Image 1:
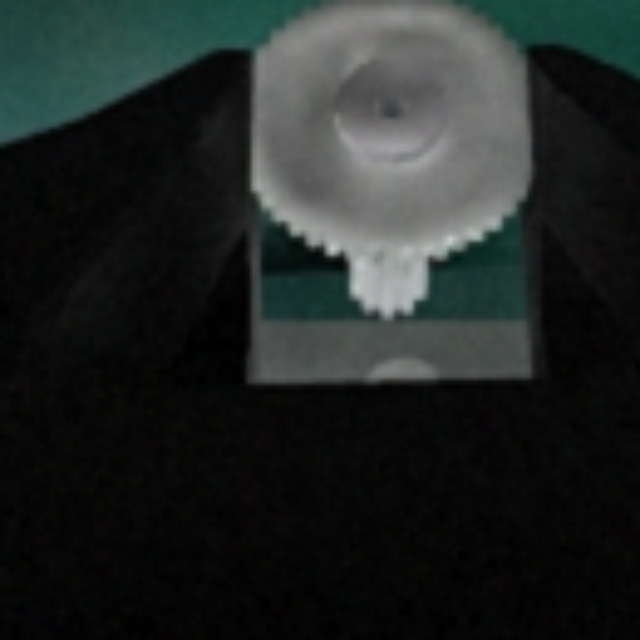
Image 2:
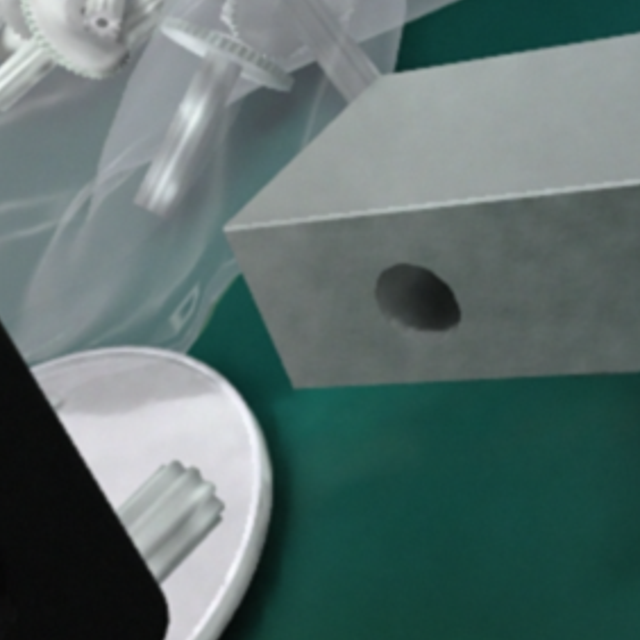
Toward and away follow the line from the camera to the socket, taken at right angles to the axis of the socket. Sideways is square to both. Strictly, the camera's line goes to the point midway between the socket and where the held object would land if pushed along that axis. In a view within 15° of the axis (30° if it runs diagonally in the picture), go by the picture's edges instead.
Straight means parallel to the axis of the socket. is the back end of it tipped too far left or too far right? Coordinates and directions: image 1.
right

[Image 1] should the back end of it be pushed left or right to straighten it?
left

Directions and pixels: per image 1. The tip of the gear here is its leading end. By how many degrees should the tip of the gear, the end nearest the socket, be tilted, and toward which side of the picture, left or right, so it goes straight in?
5° to the right

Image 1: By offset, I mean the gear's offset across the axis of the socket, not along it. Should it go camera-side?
No.

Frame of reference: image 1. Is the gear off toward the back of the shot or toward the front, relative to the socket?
Toward the front

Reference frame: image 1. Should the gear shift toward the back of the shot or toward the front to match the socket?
Toward the back
